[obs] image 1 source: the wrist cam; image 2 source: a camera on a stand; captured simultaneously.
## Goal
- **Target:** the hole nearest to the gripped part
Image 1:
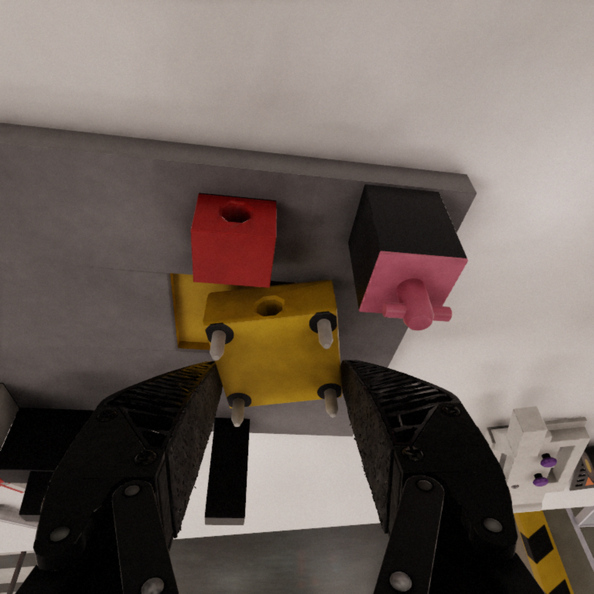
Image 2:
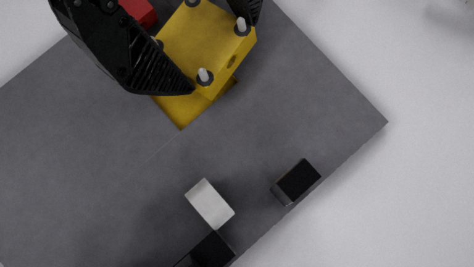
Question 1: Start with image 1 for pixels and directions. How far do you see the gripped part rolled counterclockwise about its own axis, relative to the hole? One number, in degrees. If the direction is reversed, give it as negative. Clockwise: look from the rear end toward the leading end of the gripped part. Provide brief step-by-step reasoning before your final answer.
Across its leading end, its midline runs from (221, 336) to (334, 323)
Matched to the hole, that would run from (220, 326) to (333, 333)
So it's rolled about 13° counterclockwise
=> 13
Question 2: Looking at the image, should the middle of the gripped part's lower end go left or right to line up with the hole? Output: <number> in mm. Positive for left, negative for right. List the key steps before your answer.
Leading end at (277, 330), hole at (232, 319)
Gap along the axis ≈ 5.4 mm
Pushed straight in, it lands at (277, 319)
Its miss has a component of 45.3 px right
Scale that way ≈ 2.46 px/mm
Offset = 45.3 / 2.46 = 18.4 mm
=> 18.4
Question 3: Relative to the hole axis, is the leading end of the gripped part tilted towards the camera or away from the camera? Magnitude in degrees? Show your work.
If it were straight, the gripped part would be seen about 52° from end-on
It's seen about 42° from end-on
Its rear end leans 52 - 42 = 10° towards the camera, so its leading end points away from the camera
=> away, 10°
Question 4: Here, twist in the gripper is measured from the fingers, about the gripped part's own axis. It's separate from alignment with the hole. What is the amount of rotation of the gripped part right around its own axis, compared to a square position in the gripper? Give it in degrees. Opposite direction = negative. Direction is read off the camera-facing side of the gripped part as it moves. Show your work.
Across its leading end, its midline runs from (221, 336) to (334, 323)
Square in the fingers, that would run from (220, 330) to (334, 329)
So it's rolled about 7° left
=> -7
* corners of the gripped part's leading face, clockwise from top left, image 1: (208, 291), (331, 277), (337, 363), (232, 374)
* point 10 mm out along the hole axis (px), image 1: (230, 339)
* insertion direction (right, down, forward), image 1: [-0.03, -0.74, 0.68]
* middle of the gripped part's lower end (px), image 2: (204, 53)
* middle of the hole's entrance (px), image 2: (184, 77)
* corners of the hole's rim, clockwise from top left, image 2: (129, 74), (189, 25), (240, 80), (180, 131)
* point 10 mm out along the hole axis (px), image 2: (182, 72)
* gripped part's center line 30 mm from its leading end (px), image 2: (194, 28)
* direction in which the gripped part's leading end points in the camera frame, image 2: [0.12, 0.30, 0.95]
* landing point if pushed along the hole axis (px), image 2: (205, 56)
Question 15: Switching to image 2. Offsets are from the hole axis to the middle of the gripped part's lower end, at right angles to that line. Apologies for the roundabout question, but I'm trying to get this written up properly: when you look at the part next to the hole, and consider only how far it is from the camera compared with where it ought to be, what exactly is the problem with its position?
It's too far from the camera
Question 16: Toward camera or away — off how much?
9.7 mm away from the camera.
